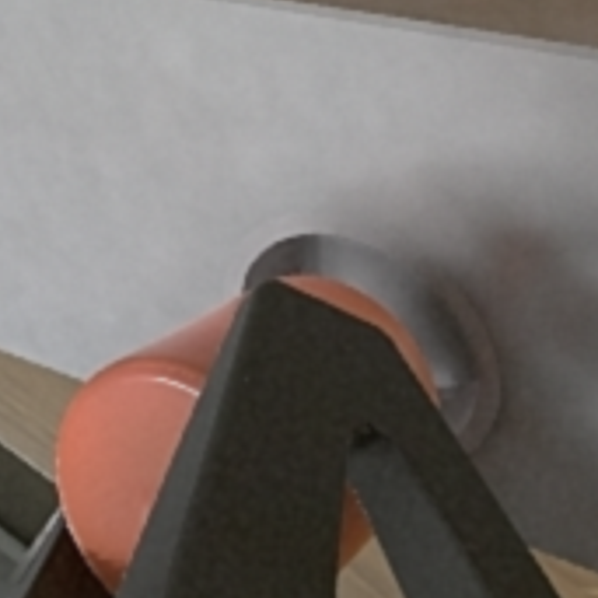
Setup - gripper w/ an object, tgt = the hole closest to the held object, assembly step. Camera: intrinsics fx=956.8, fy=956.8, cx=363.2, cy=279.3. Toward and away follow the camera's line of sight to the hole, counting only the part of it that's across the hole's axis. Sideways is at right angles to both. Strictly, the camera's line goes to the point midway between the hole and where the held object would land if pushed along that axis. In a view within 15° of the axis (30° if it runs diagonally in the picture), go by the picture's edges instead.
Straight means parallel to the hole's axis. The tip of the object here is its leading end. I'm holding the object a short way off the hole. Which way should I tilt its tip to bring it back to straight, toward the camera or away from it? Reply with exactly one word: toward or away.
toward
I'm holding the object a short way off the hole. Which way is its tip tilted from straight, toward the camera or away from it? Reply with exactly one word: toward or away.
away
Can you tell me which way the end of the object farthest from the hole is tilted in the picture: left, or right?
Left
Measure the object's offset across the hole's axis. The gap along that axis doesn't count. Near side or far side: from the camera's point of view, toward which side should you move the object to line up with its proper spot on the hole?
Far side
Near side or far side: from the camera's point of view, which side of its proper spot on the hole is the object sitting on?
Near side
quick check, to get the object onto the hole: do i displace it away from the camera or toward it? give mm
away from the camera, 2 mm
